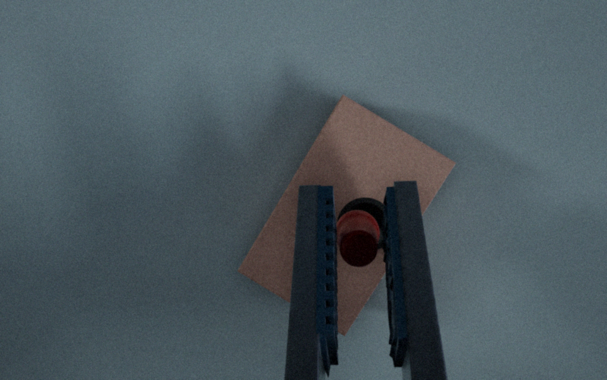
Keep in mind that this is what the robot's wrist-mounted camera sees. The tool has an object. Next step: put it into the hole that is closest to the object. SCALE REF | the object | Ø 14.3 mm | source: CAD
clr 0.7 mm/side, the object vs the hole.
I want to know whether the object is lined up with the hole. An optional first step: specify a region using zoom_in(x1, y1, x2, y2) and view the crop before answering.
zoom_in(300, 140, 420, 260)
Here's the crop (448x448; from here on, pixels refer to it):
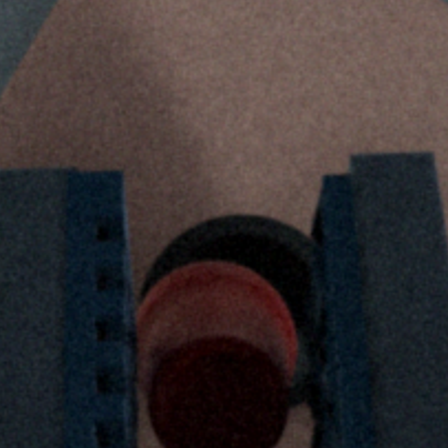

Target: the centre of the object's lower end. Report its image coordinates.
[213, 340]

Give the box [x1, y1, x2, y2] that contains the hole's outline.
[157, 233, 327, 401]

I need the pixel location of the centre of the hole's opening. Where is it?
[242, 318]

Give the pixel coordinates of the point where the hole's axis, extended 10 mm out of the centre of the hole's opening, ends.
[247, 338]

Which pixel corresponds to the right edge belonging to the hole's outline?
[327, 319]

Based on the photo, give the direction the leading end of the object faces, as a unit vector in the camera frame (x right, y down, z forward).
[0.09, -0.07, 0.99]

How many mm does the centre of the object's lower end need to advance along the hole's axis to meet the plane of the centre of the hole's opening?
Hard to tell from nearly end-on: probably 1 to 20 mm. A side view would settle it.

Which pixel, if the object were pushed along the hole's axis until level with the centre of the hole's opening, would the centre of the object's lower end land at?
[210, 324]

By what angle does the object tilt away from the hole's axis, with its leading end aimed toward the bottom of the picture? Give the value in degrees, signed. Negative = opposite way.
2

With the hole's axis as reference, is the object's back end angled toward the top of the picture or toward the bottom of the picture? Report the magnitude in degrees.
up, 2°

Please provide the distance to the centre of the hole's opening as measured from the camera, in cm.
18.0 cm
